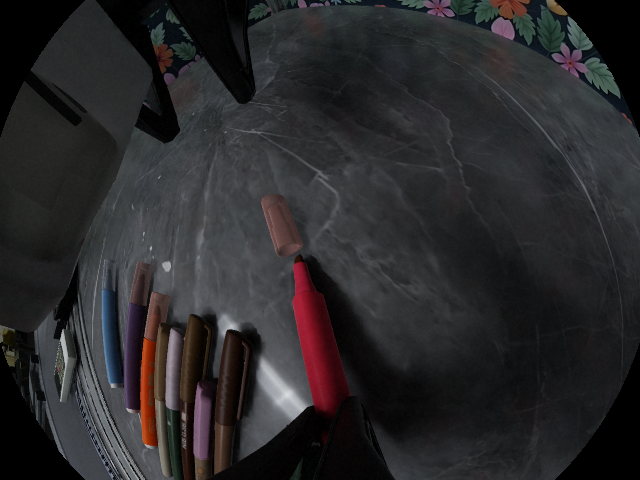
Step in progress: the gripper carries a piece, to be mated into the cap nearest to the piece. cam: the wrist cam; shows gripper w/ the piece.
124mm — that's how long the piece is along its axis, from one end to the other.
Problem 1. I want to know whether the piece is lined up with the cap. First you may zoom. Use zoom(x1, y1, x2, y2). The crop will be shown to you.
zoom(250, 220, 350, 320)
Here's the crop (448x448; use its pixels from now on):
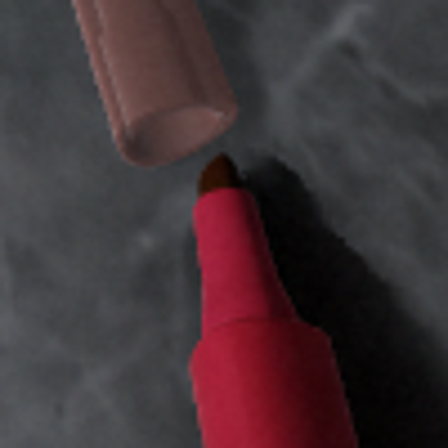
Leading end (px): (216, 155)
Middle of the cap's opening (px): (175, 134)
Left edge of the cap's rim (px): (133, 149)
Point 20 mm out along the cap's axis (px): (230, 283)
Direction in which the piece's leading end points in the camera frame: [-0.22, -0.74, 0.64]
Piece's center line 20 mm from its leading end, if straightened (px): (275, 306)
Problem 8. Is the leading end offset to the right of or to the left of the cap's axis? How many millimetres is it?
3.8 mm right
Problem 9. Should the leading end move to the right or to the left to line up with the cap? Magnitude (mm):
3.8 mm left
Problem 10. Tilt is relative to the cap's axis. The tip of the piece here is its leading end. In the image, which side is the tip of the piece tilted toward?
Right
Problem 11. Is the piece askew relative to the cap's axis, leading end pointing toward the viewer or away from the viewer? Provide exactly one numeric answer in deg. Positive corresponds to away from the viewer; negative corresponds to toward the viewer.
14
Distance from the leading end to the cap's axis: 3.9 mm
